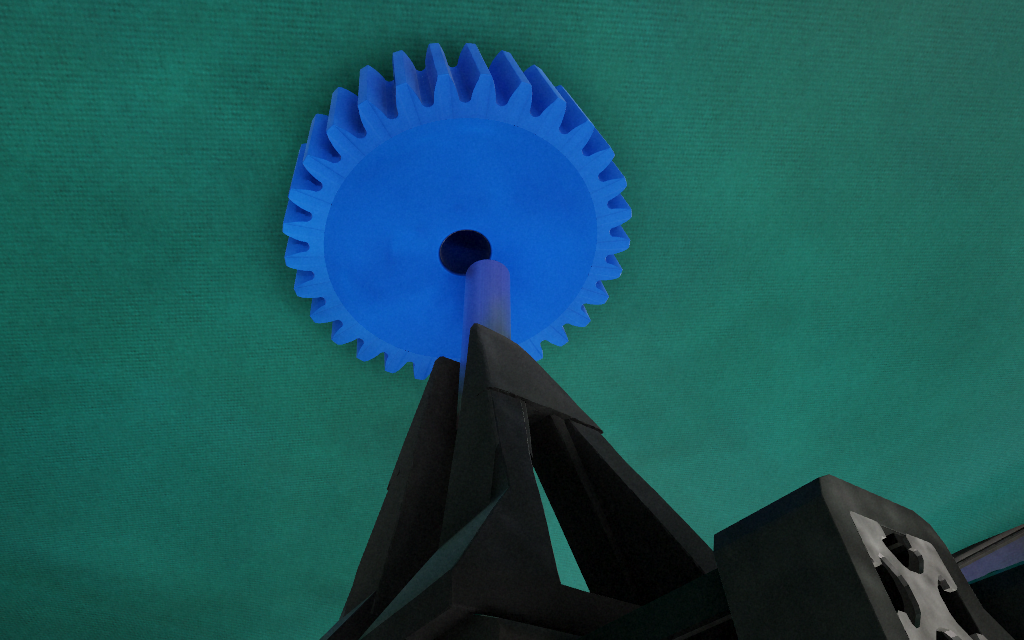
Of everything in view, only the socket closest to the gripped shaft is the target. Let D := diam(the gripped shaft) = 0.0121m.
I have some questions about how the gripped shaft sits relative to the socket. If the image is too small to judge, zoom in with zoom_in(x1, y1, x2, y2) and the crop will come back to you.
zoom_in(420, 200, 570, 350)
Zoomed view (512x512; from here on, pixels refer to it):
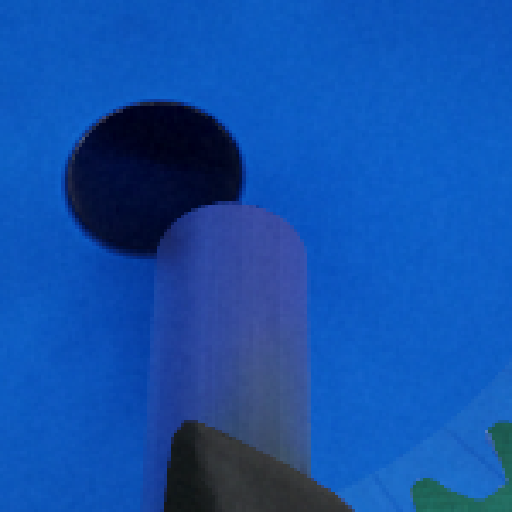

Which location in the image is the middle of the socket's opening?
[154, 181]

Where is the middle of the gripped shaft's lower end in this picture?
[231, 259]

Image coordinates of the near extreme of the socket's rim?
[136, 109]

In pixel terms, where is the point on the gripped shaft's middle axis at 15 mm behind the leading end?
[228, 387]

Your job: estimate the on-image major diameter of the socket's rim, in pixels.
169 px

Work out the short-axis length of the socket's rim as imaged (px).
145 px

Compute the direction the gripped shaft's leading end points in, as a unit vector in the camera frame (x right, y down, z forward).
[-0.01, -0.69, 0.72]

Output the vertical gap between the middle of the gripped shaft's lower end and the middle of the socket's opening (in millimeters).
9.3 mm

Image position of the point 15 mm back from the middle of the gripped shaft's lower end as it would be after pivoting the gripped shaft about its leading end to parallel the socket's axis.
[260, 366]

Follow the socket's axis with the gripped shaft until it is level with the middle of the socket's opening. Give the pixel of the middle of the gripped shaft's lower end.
[216, 199]

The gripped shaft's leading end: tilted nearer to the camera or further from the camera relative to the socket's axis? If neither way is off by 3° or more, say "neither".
Nearer

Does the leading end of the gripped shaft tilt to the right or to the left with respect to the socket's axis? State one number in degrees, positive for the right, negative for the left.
10

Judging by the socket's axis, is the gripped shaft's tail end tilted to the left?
Yes

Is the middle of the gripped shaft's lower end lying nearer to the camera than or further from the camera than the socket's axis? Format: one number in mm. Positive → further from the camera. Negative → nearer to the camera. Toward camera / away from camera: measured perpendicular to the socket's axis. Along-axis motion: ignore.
3.1

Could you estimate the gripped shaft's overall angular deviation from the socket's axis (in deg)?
11°

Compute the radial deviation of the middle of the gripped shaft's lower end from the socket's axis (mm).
5.5 mm
